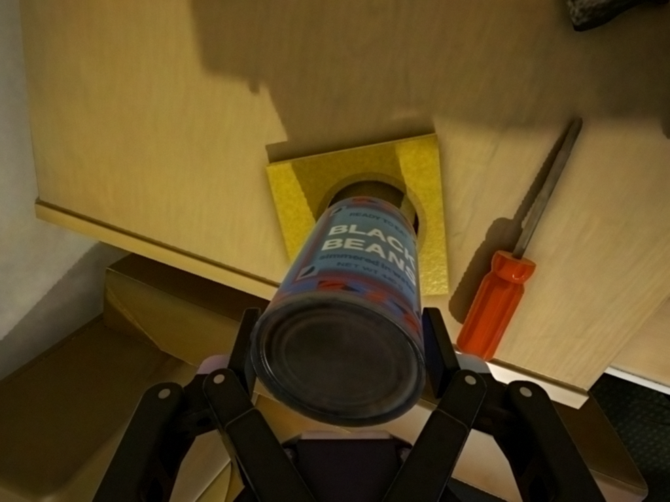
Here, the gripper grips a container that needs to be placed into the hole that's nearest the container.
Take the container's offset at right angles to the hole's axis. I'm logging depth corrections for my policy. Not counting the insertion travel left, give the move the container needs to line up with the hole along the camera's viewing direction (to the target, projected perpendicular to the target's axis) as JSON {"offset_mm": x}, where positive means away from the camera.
{"offset_mm": -4.3}
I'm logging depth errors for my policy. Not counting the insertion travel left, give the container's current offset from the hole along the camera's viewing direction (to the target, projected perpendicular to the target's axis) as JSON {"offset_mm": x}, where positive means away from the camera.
{"offset_mm": 4.3}
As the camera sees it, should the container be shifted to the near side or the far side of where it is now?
the near side
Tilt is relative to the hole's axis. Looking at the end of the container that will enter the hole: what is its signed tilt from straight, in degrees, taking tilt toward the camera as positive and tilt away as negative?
5°
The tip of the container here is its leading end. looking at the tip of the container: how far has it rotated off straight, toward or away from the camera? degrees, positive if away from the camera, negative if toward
-5°
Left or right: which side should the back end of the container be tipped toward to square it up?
Left
